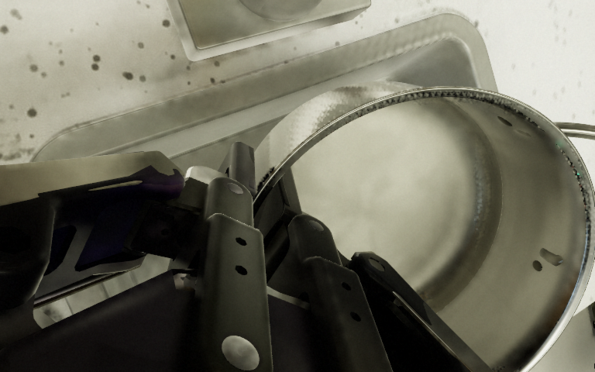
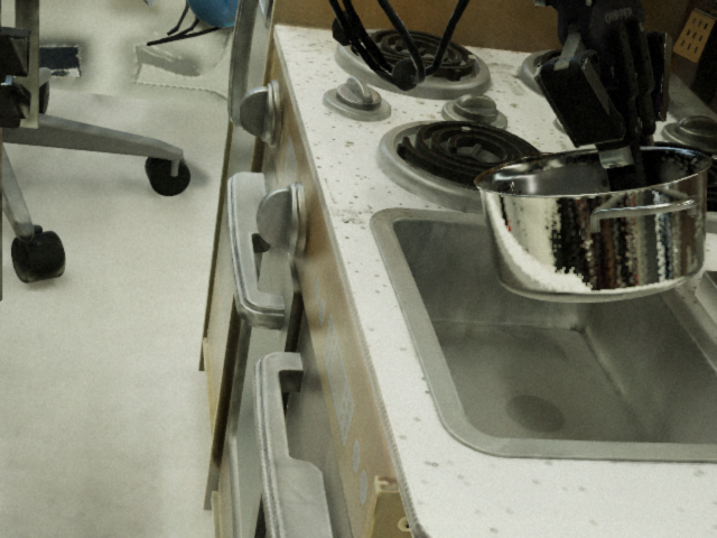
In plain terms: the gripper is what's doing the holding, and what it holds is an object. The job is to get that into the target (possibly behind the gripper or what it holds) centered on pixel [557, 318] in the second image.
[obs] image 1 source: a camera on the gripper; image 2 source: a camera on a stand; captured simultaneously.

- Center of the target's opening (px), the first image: (345, 237)
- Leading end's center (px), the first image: (362, 211)
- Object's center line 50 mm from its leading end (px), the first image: (406, 266)
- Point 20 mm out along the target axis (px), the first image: (365, 243)
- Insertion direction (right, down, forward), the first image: [-0.39, -0.02, 0.92]
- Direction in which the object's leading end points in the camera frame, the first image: [-0.19, -0.34, 0.92]
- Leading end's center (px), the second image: (598, 277)
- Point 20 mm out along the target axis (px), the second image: (566, 289)
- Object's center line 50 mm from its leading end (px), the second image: (592, 191)
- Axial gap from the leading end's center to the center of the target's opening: 28.8 mm
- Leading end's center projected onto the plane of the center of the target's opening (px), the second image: (585, 319)
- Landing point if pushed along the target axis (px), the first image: (333, 206)
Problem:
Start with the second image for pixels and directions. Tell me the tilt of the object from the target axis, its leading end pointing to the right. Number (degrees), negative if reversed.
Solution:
20
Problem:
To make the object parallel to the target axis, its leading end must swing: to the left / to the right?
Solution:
Left
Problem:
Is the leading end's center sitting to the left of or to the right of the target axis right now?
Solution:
Right
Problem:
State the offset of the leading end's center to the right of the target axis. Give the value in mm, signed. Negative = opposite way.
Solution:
15.4
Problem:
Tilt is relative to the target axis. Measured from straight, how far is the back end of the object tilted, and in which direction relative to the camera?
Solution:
9°, away from the camera
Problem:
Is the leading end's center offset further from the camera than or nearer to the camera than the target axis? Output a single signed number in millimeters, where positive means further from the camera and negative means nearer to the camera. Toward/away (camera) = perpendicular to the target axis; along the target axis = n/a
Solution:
8.4
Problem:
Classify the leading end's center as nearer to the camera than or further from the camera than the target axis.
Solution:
Further
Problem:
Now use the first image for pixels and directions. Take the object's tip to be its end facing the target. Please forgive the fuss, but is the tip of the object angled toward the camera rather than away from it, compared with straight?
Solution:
No
